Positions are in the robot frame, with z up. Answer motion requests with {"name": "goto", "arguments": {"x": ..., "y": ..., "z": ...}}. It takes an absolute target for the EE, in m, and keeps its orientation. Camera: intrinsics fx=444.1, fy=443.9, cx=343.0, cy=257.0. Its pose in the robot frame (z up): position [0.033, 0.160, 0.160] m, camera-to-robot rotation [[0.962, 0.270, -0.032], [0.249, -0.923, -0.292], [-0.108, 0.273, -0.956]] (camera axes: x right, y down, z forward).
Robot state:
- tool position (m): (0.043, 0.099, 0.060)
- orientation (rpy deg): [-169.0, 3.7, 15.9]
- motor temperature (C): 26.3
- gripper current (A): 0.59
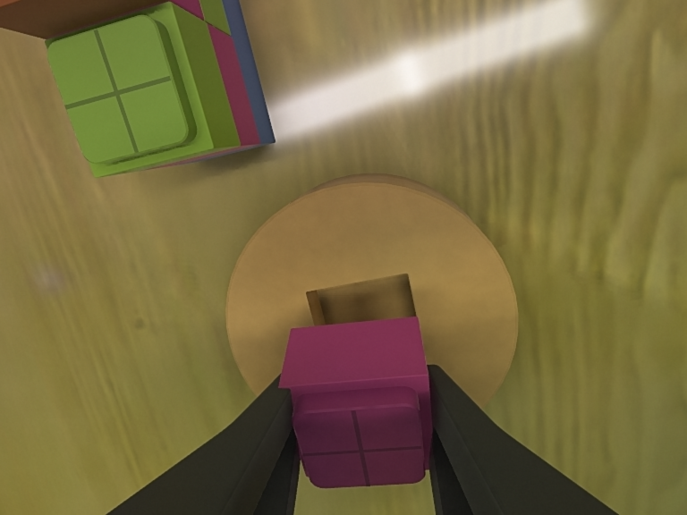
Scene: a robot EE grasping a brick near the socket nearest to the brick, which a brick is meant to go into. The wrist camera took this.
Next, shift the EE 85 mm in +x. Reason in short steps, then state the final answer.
Now at (0.043, 0.099, 0.060)
Move by (0.085, 0.000, 0.000)
x: 0.043 + 0.085 = 0.128
y: 0.099 + 0.000 = 0.099
z: 0.060 + 0.000 = 0.060
Answer: {"name": "goto", "arguments": {"x": 0.128, "y": 0.099, "z": 0.060}}
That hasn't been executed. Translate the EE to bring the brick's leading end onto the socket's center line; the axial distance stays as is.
{"name": "goto", "arguments": {"x": 0.043, "y": 0.099, "z": 0.060}}
